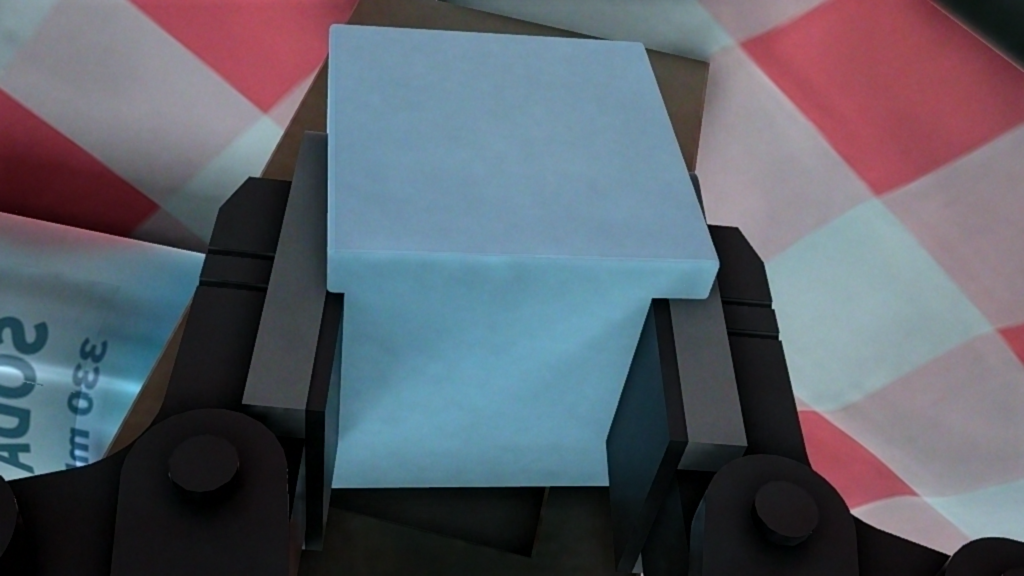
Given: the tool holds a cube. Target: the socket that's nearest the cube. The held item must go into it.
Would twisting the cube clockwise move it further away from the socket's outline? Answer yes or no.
No
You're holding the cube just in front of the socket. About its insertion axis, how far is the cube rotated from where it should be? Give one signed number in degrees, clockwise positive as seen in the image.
-18°
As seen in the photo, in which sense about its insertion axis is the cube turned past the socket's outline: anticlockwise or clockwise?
anticlockwise
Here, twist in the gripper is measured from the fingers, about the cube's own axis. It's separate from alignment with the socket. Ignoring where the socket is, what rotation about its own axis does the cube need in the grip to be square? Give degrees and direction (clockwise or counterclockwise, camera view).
6° clockwise
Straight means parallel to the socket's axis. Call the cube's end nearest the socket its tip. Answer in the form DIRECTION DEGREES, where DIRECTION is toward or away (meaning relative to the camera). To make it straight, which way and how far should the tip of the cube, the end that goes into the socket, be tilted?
away 2
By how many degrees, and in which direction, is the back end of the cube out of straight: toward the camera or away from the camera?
2°, away from the camera
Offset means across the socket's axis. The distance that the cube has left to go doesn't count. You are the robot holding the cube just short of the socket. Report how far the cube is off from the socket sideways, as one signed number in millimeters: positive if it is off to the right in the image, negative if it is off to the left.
+7.2 mm
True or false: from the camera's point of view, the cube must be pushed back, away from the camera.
False
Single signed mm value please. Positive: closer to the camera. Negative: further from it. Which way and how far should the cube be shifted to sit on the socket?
1.4
